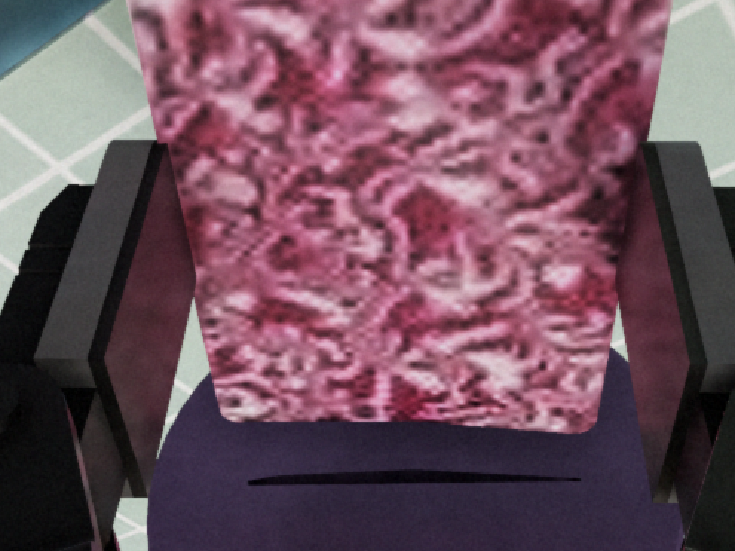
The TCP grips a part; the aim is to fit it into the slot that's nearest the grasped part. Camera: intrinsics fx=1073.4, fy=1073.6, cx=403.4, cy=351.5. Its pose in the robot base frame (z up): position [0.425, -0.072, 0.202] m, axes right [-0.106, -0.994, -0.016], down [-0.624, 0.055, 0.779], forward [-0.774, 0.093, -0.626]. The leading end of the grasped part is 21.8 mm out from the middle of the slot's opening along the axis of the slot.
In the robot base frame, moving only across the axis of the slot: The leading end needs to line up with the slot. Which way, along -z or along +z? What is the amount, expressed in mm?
4.6 mm -z
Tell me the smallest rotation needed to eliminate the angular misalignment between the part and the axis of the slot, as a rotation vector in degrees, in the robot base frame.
[0, -4, 3]
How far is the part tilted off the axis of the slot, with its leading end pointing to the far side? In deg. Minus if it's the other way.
-4
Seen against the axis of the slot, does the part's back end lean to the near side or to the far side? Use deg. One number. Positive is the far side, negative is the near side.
4
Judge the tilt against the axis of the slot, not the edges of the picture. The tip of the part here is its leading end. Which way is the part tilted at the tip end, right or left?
Left
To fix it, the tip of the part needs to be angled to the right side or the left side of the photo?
It needs to be angled to the right side.
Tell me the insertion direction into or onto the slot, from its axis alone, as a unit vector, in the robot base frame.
[-1.00, 0.03, 0.00]
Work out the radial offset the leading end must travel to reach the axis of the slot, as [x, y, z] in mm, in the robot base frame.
[0.0, 0.9, -4.6]
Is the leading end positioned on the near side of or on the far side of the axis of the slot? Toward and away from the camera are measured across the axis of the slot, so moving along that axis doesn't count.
Near side
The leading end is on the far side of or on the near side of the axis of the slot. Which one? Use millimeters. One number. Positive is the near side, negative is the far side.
4.7
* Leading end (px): x=407, y=424
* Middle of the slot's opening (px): x=412, y=476
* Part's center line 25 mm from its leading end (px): x=405, y=307
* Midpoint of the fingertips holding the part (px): x=403, y=217
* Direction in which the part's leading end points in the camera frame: [0.01, 0.68, 0.73]
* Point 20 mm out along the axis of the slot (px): x=403, y=407
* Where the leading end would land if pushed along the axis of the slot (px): x=417, y=499
